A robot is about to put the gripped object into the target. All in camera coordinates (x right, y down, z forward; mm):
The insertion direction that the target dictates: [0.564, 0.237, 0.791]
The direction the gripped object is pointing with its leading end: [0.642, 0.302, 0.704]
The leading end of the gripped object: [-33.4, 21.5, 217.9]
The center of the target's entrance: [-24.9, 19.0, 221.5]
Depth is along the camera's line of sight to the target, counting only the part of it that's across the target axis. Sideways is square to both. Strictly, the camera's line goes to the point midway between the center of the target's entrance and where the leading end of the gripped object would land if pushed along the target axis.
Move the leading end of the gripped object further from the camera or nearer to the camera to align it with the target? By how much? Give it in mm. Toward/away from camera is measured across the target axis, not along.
4.3 mm nearer
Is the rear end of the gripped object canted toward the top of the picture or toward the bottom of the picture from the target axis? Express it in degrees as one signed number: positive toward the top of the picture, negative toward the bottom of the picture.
+3
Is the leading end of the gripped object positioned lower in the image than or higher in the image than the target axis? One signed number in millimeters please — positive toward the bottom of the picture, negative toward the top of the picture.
+4.9
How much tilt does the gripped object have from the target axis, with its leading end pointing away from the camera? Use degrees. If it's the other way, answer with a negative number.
-7
